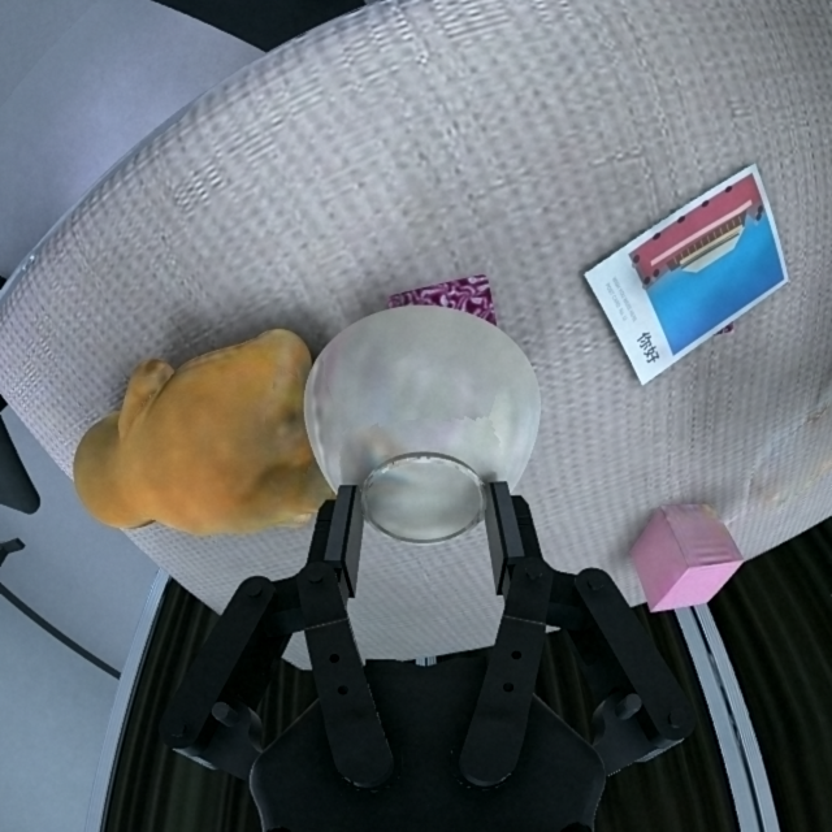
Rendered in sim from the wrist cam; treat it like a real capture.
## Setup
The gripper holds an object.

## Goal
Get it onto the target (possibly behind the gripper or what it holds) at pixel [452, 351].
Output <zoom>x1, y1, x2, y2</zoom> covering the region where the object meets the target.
<zoom>300, 180, 660, 540</zoom>
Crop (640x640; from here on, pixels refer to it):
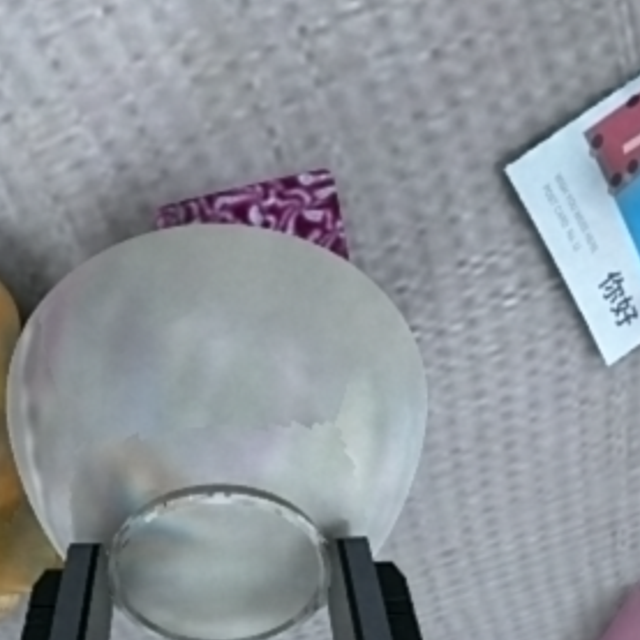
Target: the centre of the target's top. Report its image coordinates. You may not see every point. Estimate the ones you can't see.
x=271, y=305
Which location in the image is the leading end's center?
x=216, y=422
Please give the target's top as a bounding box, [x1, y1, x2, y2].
[151, 166, 373, 424]
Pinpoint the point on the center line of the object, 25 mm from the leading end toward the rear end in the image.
x=217, y=478
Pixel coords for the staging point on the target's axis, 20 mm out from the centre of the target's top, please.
x=275, y=334
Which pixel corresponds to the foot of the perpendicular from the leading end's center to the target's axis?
x=286, y=410
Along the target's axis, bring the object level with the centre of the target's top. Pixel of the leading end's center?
x=215, y=315
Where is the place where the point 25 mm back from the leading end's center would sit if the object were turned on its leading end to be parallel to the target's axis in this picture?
x=217, y=480
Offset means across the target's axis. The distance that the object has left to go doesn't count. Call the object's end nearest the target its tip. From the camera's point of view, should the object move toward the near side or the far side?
Toward the near side.
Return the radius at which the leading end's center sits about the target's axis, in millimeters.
19.3
